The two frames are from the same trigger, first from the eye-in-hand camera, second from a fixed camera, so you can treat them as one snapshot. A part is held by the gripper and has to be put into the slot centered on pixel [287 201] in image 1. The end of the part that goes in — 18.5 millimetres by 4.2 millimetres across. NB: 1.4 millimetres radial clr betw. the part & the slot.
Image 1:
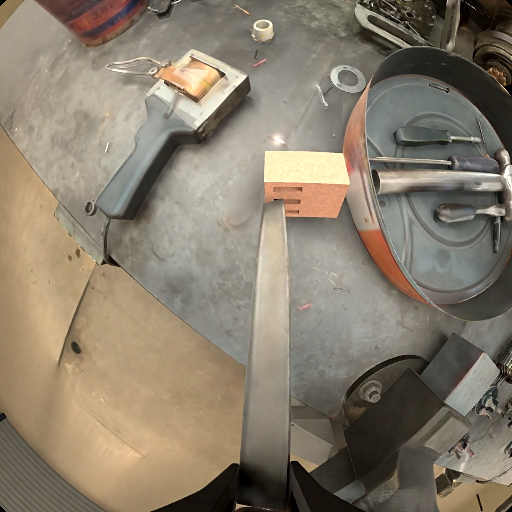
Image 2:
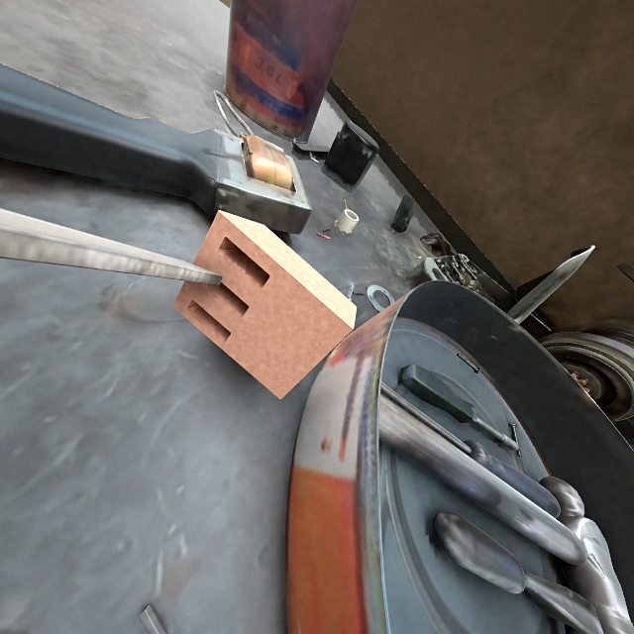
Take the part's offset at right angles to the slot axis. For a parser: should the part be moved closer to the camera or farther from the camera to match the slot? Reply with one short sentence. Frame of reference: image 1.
It should be moved farther from the camera.
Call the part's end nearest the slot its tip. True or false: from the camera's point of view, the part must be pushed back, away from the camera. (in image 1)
True
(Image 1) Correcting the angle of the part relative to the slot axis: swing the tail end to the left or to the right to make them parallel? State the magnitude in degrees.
0 degrees
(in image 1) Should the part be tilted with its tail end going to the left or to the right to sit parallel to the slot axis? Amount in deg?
0 degrees
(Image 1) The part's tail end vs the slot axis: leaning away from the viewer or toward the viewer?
Toward
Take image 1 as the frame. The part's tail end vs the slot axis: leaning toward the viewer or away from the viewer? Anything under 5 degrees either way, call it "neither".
Toward
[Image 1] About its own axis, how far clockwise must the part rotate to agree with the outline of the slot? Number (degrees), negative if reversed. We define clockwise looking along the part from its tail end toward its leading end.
20
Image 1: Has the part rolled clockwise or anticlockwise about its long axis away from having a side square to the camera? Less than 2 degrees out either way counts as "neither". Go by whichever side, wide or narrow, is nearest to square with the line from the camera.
Anticlockwise
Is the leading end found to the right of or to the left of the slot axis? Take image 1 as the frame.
Left
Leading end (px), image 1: (273, 202)
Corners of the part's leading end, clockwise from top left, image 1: (262, 203), (282, 198), (284, 201), (264, 207)
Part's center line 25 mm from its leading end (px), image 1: (273, 225)
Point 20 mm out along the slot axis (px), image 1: (287, 223)
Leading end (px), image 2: (200, 273)
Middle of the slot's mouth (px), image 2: (224, 295)
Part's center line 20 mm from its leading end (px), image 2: (152, 263)
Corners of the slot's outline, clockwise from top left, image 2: (207, 269), (249, 306), (241, 318), (200, 283)
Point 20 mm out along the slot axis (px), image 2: (178, 307)
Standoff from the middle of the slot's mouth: 2.5 mm
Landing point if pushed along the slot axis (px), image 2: (206, 272)
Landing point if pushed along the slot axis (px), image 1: (273, 200)
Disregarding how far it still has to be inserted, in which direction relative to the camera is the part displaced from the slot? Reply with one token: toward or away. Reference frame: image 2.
away
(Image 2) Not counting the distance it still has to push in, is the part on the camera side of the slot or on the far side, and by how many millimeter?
On the far side, 5.3 mm.
